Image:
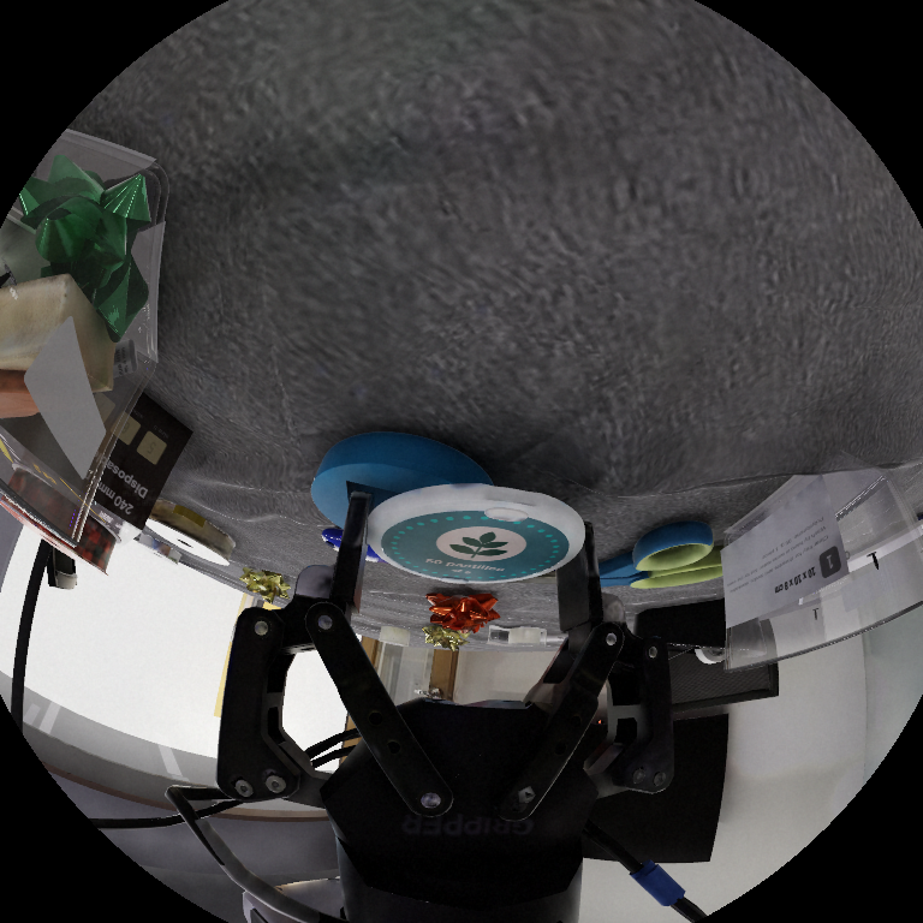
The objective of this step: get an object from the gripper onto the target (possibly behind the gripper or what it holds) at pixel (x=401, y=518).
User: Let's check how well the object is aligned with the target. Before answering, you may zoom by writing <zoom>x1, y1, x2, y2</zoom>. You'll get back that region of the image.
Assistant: <zoom>160, 230, 700, 770</zoom>
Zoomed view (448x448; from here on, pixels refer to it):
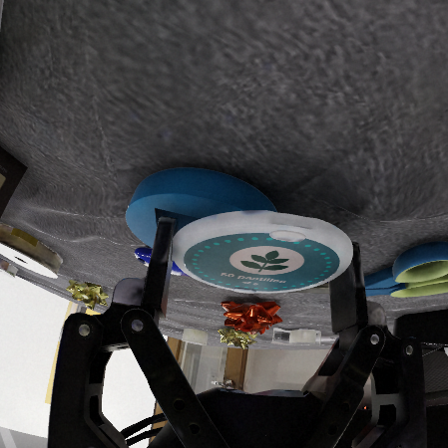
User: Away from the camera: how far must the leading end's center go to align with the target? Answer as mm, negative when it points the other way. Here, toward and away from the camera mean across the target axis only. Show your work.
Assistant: Leading end at (261, 257), target at (200, 239)
Gap along the axis ≈ 10.8 mm
Pushed straight on, it lands at (264, 235)
Its miss has a component of 14.4 px toward the camera
Scale that way ≈ 0.92 px/mm
Offset = 14.4 / 0.92 = 15.7 mm
Answer: 15.7
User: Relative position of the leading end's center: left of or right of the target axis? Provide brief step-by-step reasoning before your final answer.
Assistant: Leading end at (261, 257), target at (200, 239)
Gap along the axis ≈ 10.8 mm
Pushed straight on, it lands at (264, 235)
Its miss has a component of 62.5 px right
Scale that way ≈ 2.12 px/mm
Offset = 62.5 / 2.12 = 29.5 mm
Answer: right
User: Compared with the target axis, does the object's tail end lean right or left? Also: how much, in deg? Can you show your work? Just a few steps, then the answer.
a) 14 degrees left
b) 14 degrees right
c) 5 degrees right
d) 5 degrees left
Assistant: Leading end at (261, 257)
10 mm back along its center line: (261, 279)
If it were straight, that would be at (259, 279)
The difference has a component of 1.8 px right
At about 2.37 px/mm, that's 1.8 / 2.37 = 0.8 mm
Its tail end leans asin(0.8 / 10) = 5° that way, so its leading end points left
Answer: c
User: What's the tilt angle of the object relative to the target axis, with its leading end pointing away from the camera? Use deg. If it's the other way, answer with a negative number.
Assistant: 1
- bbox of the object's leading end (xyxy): [171, 209, 352, 285]
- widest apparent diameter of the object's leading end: 181 px
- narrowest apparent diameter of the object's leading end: 76 px
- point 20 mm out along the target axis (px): (192, 277)
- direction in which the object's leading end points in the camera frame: [0.04, -0.81, 0.59]
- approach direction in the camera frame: [0.12, -0.81, 0.58]
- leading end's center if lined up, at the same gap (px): (195, 259)
